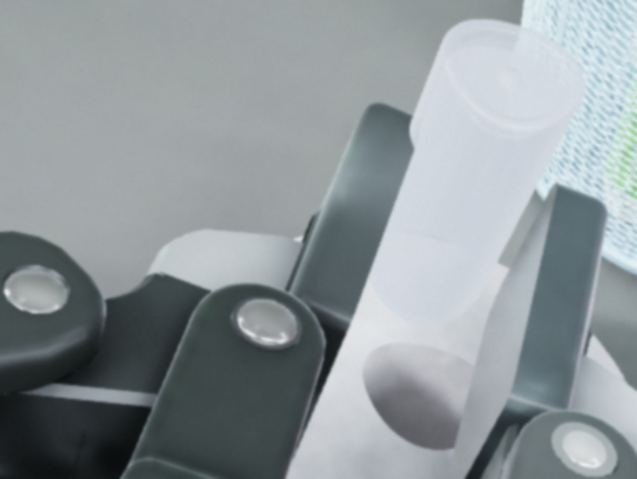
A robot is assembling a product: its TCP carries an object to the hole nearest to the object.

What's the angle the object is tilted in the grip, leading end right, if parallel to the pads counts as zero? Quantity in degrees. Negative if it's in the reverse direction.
+1

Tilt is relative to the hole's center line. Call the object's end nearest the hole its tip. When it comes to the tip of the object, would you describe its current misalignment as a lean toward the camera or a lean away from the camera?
Away

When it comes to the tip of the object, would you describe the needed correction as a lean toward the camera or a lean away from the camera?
Toward

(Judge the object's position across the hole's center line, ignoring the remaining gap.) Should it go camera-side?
Yes.

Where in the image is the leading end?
[422, 272]

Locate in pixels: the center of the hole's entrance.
[429, 393]

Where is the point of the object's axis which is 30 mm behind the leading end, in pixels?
[501, 99]

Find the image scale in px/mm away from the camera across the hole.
5.6

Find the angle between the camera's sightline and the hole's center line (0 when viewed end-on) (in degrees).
45°

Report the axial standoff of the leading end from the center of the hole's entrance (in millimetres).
16.2 mm

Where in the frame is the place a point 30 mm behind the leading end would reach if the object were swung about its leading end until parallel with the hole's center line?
[507, 74]

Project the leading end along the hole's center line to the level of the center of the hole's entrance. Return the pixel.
[384, 361]
